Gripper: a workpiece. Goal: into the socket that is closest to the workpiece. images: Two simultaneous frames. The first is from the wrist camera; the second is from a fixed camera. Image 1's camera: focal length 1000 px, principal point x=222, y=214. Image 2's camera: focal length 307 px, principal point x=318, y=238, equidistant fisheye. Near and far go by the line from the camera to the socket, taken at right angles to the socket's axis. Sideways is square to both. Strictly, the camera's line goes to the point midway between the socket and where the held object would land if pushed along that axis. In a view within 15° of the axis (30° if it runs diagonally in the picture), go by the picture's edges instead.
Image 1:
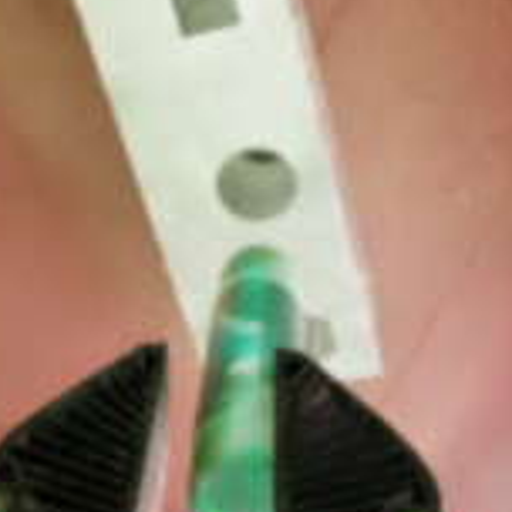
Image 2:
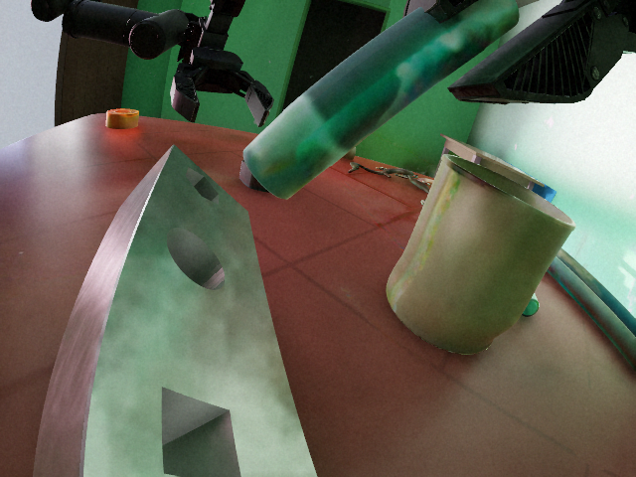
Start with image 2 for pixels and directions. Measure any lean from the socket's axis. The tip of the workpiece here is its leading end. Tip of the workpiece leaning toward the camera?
No
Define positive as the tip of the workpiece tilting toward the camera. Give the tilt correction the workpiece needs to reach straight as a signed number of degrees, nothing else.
8
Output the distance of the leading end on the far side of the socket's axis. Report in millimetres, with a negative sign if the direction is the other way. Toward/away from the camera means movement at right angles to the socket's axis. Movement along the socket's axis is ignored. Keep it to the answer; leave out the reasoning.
12.4
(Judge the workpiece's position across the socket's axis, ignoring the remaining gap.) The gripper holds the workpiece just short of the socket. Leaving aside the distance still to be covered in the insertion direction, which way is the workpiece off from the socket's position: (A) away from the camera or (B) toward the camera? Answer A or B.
A
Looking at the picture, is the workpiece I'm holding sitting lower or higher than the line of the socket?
higher
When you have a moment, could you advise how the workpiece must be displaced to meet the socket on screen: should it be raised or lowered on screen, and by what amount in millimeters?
Lowered, 4.1 mm
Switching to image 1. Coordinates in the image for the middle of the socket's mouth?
x=256, y=185
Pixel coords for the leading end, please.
x=259, y=280
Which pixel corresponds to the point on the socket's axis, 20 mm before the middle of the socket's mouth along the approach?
x=252, y=219
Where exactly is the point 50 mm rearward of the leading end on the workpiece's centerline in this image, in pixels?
x=254, y=377
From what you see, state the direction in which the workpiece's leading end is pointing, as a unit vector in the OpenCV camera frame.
[0.06, -0.33, 0.94]
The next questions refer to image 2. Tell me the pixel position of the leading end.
x=265, y=175
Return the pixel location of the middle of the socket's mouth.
x=196, y=257
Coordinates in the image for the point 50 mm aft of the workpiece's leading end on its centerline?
x=398, y=66
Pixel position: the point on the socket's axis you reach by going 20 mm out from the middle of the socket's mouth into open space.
x=246, y=211
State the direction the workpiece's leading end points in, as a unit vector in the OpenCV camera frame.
[-0.76, 0.59, 0.28]
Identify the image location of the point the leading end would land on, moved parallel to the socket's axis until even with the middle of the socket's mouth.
x=200, y=235
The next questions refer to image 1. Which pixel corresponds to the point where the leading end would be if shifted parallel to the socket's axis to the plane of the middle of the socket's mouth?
x=264, y=227
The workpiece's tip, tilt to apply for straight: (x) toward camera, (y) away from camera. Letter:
x
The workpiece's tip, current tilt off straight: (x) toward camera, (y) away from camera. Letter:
y
